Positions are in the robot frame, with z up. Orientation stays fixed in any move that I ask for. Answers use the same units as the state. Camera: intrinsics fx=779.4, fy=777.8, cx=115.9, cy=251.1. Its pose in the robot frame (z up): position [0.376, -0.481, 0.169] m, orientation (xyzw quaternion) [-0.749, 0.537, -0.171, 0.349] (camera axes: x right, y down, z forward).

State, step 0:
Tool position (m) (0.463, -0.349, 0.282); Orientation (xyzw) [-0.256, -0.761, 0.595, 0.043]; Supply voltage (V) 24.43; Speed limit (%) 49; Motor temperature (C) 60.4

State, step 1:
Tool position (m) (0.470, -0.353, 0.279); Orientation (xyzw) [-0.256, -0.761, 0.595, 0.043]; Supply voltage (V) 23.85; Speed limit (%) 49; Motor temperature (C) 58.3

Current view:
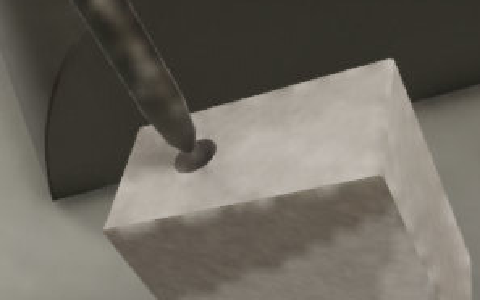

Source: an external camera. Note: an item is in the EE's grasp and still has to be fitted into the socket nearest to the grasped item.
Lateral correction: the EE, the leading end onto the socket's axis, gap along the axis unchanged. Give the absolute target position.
(0.470, -0.353, 0.279)

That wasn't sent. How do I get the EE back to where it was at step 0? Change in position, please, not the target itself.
(-0.007, 0.004, 0.003)
